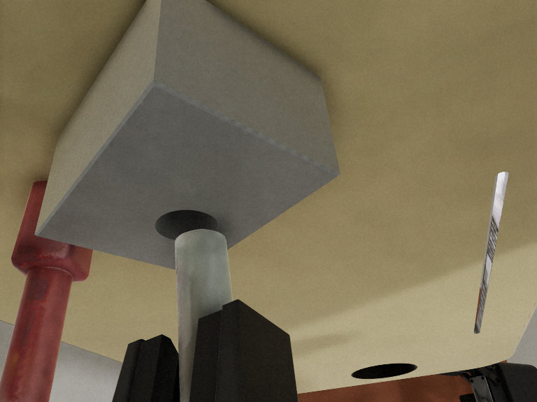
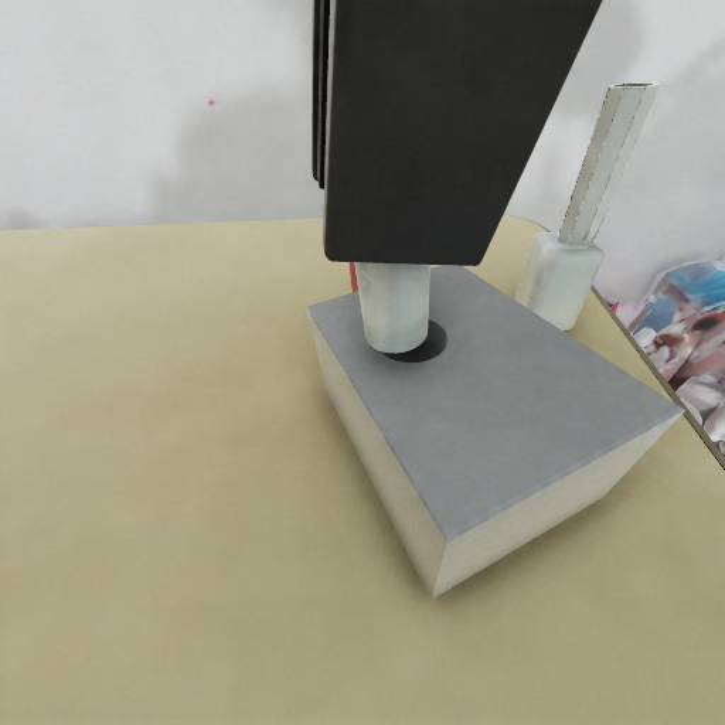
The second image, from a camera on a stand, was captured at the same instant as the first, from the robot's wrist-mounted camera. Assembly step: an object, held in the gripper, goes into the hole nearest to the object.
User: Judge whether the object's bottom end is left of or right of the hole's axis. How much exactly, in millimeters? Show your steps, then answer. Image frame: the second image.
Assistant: Leading end at [396, 336], hole at [410, 337]
Gap along the axis ≈ 2.6 mm
Pushed straight in, it lands at [396, 344]
Its miss has a component of 14.0 px left
Scale that way ≈ 4.0 px/mm
Offset = 14.0 / 4.0 = 3.5 mm
So: 3.5 mm left

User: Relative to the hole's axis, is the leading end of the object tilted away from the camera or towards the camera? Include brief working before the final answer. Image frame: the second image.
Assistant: If it were straight, the object would be seen about 51° from end-on
It's seen about 48° from end-on
Its back end leans 51 - 48 = 3° towards the camera, so its leading end points away from the camera
So: Away

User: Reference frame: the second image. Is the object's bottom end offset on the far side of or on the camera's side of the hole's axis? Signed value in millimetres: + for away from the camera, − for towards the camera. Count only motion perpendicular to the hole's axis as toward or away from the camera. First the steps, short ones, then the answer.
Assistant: The second image: leading end at [396, 336], hole at [410, 337]
The first image: leading end at [200, 237], hole at [187, 226]
Let g be the gap along the axis, d the offset away from the second image's camera, and s the offset to the right in the second image
s ≈ -3.5 mm
In the second image it looks 0.3 mm out along the axis: 0.77 g + 0.63 d + 0.02 s = 0.3
In the first image it looks 4.0 mm across the axis (right is positive): -0.87 d - 0.5 s = 4.0
Solving: g = 2.6 mm, d = -2.6 mm
So: -2.6

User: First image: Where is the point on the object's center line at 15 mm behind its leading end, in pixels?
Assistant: [203, 284]

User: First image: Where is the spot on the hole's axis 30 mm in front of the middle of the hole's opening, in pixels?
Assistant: [183, 326]

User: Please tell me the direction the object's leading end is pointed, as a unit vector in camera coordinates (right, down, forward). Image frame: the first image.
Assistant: [-0.13, -0.84, 0.53]

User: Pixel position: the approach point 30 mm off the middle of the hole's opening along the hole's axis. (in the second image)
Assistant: [413, 216]

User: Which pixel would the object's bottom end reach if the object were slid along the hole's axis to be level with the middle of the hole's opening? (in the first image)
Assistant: [200, 229]
